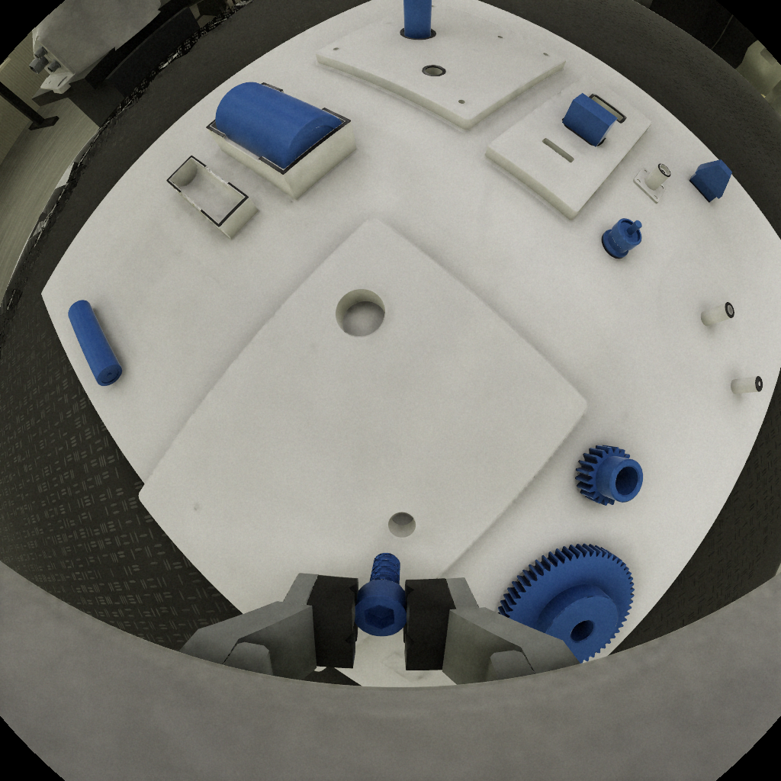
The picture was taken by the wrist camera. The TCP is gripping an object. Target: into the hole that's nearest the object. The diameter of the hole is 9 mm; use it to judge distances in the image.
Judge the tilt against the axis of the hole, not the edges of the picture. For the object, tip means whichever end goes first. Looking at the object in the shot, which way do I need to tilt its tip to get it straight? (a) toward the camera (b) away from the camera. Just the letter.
b

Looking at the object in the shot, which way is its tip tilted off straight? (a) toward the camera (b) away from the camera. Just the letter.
a

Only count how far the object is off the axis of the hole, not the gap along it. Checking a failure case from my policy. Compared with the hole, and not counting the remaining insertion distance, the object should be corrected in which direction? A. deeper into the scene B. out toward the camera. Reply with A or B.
B

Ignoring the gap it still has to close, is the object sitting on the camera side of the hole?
No

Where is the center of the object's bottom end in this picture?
(386, 563)

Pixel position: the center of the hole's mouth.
(401, 525)

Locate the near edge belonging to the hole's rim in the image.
(403, 512)

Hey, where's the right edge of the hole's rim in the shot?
(415, 526)

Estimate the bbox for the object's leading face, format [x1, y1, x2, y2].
[373, 552, 400, 575]

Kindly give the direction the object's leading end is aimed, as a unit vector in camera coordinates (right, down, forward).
[0.05, 0.01, 1.00]

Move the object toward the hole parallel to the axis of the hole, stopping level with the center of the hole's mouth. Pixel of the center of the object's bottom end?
(389, 547)

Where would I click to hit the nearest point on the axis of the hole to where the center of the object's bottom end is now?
(401, 539)
